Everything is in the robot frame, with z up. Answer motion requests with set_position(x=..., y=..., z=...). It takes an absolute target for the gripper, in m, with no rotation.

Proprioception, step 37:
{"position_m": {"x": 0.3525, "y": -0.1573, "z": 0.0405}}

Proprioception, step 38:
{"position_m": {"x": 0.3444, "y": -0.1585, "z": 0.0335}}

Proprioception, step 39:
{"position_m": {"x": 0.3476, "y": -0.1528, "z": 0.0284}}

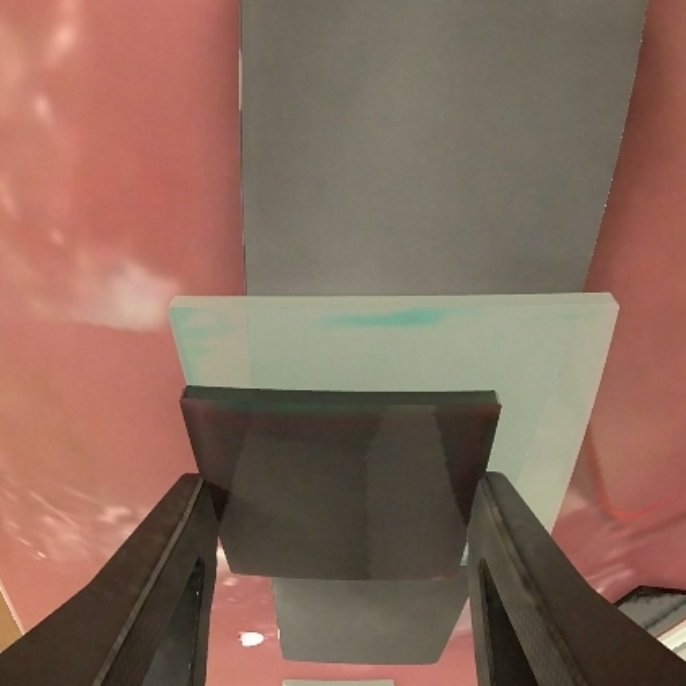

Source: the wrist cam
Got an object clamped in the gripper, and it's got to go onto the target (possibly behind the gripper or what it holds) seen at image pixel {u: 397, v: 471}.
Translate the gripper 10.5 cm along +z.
set_position(x=0.3476, y=-0.1528, z=0.1334)
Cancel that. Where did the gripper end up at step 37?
{"x": 0.3525, "y": -0.1573, "z": 0.0405}
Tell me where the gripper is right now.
{"x": 0.3476, "y": -0.1528, "z": 0.0284}
